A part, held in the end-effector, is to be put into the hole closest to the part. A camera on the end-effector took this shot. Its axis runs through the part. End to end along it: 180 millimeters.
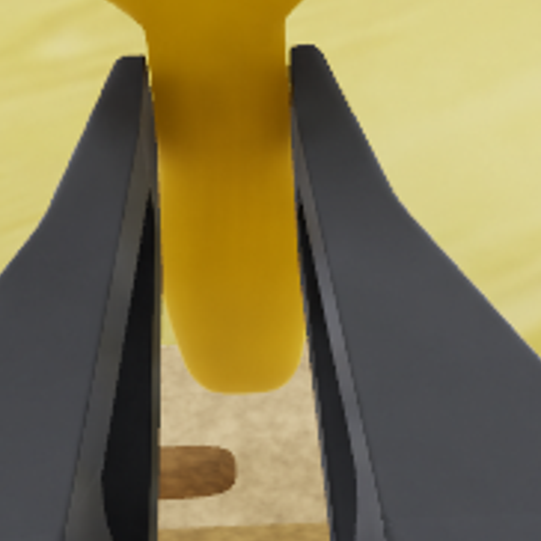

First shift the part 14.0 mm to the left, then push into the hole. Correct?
Not yet. Swing the part's top 16.1° away from the viewer, pivoting on its leading end. Then make that move, and push it straight in.

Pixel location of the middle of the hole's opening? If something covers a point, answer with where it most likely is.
(174, 472)

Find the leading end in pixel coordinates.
(245, 381)

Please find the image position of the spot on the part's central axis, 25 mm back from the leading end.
(239, 315)

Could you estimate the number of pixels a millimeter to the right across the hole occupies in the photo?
5.6

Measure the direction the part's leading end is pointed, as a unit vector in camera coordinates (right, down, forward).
[0.06, 0.42, 0.90]

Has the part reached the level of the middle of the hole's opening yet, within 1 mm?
no

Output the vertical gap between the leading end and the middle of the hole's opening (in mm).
23.2

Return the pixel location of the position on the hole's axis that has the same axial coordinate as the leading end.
(161, 390)

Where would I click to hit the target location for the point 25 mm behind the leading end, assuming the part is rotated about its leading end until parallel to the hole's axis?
(236, 278)

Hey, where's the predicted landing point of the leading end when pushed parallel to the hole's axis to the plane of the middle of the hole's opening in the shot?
(251, 464)

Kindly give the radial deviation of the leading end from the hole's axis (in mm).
14.0
